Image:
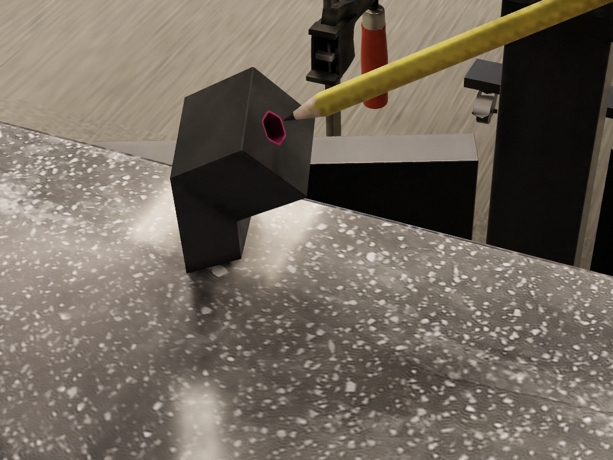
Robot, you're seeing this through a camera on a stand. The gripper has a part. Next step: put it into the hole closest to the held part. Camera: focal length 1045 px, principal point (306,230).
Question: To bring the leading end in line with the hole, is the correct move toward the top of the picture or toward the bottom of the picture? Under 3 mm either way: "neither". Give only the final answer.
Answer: neither
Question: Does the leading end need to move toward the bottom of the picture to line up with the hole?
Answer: yes
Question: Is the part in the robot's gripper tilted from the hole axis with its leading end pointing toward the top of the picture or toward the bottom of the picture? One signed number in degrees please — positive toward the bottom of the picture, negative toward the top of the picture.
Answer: 0
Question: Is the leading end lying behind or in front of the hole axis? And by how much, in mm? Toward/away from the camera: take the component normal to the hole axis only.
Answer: 2.2 mm behind
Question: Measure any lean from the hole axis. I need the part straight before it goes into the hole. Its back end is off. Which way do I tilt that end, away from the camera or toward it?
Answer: Toward the camera.
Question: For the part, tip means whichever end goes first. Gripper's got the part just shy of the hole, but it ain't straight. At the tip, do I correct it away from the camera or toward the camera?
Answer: Away
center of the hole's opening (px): (274,127)
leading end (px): (283,120)
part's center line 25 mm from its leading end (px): (359,89)
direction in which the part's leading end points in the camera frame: [-0.87, 0.31, 0.38]
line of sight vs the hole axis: 54°
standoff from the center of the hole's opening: 2.7 mm
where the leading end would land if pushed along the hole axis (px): (276,123)
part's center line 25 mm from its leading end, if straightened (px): (351,93)
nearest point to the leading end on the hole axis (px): (281,125)
